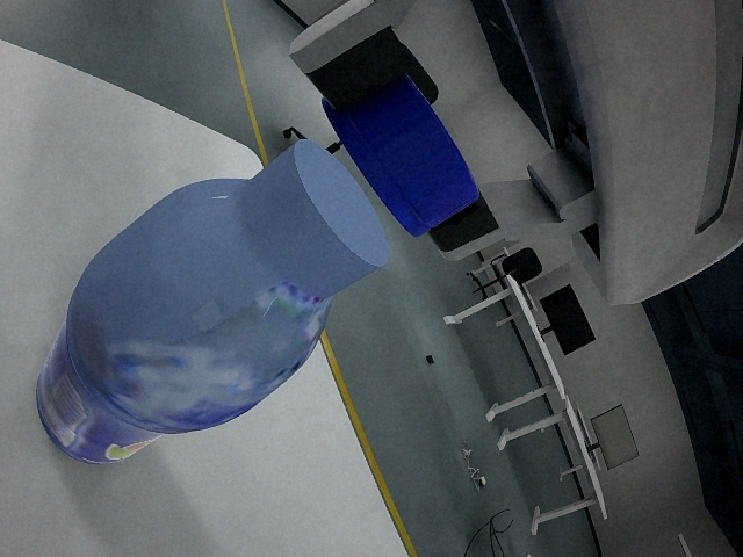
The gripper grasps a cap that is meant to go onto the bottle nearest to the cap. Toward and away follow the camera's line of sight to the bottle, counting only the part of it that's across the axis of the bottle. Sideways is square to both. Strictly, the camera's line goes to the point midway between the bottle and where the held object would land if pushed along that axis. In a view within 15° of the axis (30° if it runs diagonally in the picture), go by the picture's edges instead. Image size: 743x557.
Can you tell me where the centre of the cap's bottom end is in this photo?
[371, 166]

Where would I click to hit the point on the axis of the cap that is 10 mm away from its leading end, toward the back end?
[406, 143]

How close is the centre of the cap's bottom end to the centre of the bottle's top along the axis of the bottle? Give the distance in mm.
8 mm

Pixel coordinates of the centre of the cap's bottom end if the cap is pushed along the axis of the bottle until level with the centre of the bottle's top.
[345, 184]

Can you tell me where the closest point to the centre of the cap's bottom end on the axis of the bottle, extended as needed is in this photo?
[374, 180]

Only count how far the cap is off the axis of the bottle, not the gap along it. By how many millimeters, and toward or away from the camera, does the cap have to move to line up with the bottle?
6 mm toward the camera.

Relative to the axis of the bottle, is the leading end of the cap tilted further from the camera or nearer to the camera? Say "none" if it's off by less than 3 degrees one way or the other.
Nearer

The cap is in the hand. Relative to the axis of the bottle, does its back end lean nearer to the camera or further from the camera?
Further
